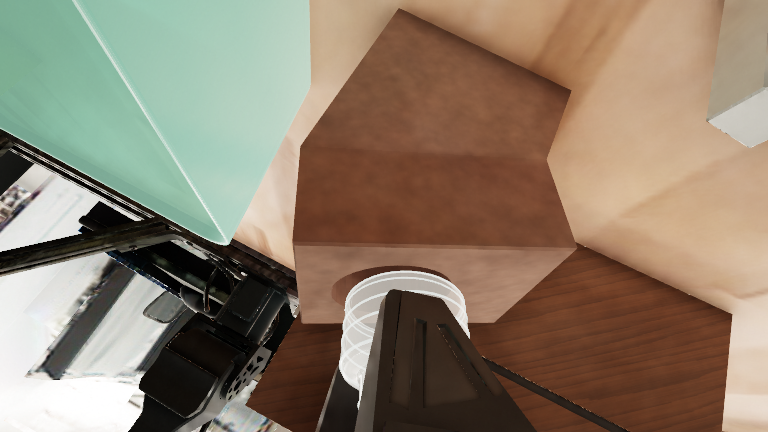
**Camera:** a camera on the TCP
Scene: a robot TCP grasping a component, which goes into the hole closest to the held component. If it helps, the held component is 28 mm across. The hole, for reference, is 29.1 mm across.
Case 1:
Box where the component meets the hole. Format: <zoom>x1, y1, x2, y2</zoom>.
<zoom>290, 180, 530, 420</zoom>
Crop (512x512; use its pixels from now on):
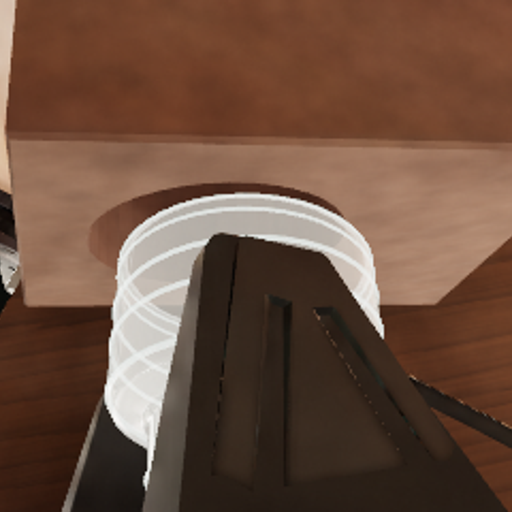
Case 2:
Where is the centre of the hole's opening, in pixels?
x=216, y=239
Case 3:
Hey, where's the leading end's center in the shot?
x=245, y=269
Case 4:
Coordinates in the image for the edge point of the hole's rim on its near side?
x=210, y=183
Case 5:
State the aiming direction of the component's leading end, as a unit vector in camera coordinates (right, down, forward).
[0.03, -0.70, 0.71]
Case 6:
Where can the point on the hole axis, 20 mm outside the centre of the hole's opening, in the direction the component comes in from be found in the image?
x=228, y=427
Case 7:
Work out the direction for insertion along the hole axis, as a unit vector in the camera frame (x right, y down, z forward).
[-0.05, -0.84, 0.54]
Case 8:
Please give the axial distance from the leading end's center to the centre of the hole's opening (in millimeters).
4 mm
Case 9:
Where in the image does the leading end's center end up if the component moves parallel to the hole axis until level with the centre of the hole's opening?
x=242, y=236
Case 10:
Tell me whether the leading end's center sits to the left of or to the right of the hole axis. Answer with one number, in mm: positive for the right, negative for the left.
3
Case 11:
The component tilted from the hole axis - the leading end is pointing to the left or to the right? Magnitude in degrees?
right, 3.5°
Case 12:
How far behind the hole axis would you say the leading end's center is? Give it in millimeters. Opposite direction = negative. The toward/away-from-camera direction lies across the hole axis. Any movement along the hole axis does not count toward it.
0
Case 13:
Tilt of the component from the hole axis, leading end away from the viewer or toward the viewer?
away
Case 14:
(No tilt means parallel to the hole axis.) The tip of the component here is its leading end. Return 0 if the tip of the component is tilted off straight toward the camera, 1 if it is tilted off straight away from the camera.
1
